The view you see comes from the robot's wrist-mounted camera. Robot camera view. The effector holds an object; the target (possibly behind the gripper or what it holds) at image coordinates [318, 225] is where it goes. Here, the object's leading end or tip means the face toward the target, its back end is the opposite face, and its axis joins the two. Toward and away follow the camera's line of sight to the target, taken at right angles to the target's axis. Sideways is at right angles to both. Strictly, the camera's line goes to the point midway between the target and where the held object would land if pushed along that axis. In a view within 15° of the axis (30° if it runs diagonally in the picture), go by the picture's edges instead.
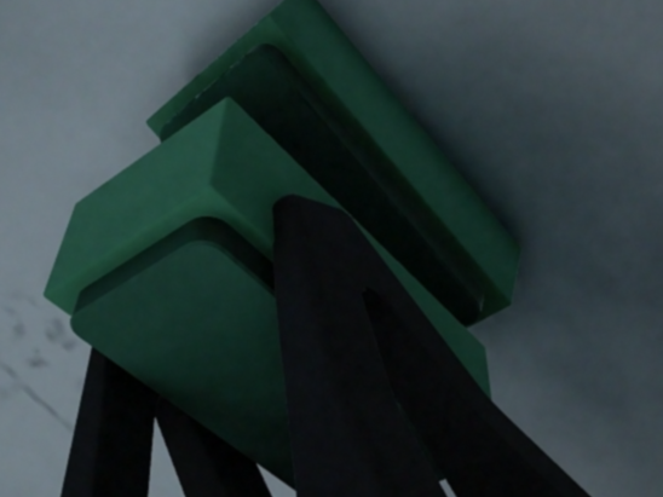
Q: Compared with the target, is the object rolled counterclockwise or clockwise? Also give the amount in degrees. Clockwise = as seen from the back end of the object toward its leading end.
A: 5° clockwise

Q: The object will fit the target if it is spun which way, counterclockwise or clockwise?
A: counterclockwise

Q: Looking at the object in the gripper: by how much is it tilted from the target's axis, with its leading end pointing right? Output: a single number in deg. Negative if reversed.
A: -17

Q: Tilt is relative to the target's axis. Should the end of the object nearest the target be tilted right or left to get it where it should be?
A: right

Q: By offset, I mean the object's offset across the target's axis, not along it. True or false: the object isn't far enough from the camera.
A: False

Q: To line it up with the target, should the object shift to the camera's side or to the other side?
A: the camera's side

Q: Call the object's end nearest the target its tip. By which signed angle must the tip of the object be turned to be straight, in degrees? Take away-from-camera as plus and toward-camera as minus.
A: +6°
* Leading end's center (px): (291, 279)
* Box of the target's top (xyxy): [148, 41, 491, 381]
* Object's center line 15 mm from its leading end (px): (285, 352)
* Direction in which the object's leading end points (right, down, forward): [0.06, -0.67, 0.74]
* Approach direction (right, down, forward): [0.29, -0.49, 0.82]
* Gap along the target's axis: 13.3 mm
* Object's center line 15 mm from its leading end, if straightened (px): (261, 333)
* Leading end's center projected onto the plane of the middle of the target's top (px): (314, 239)
